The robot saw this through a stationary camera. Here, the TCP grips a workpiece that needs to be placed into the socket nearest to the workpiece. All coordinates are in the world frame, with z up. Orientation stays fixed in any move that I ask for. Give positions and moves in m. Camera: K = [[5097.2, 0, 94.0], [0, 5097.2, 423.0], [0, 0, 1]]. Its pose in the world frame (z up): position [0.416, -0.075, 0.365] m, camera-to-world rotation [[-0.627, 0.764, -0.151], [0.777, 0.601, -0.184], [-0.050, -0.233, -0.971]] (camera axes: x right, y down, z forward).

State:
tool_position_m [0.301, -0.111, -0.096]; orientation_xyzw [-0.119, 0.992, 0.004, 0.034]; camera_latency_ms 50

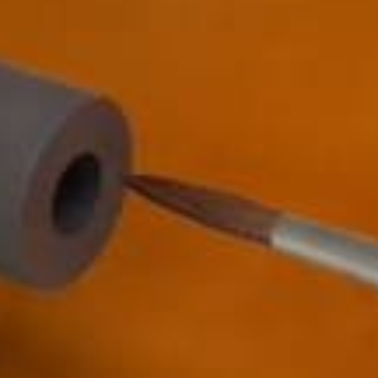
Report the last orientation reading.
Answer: [-0.119, 0.992, 0.004, 0.034]
